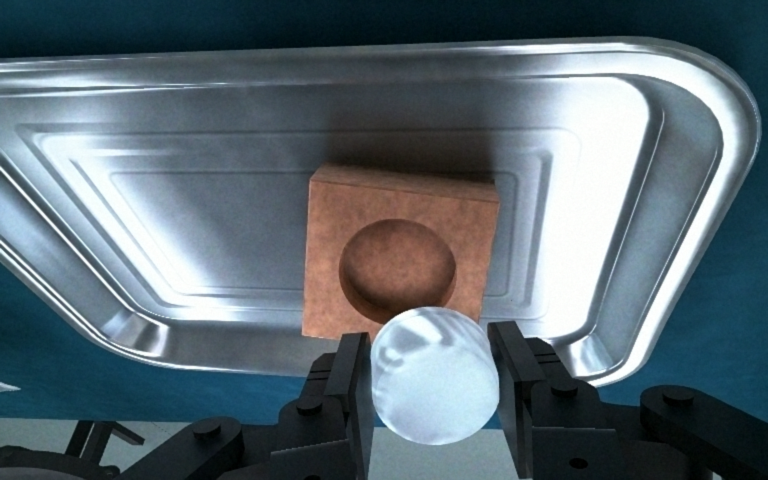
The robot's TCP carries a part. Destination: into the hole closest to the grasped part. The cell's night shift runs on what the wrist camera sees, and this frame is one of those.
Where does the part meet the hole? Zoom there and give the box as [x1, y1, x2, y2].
[240, 120, 600, 480]
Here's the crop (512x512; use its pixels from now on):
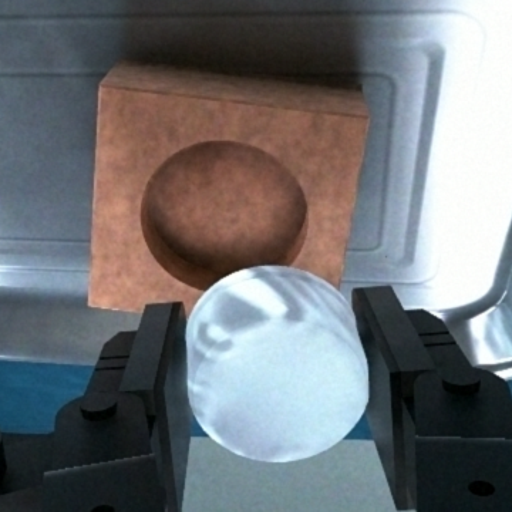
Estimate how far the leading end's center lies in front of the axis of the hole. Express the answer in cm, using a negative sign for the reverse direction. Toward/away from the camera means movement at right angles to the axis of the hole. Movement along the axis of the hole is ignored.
-0.96
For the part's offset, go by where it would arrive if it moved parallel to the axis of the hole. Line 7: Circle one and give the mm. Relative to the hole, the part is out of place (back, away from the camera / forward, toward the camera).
Back, away from the camera, 9.6 mm
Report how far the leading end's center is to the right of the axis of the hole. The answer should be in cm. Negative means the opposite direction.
1.19
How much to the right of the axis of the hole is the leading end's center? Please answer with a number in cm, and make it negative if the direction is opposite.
1.19
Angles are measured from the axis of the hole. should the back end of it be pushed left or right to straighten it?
left
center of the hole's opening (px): [223, 219]
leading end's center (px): [271, 338]
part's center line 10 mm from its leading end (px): [274, 370]
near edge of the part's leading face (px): [280, 262]
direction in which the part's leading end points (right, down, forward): [0.02, -0.38, 0.92]
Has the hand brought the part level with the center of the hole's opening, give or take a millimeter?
no
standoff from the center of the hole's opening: 2.99 cm
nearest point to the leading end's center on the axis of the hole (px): [211, 286]
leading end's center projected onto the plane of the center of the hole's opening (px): [273, 265]
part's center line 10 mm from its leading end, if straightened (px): [270, 369]
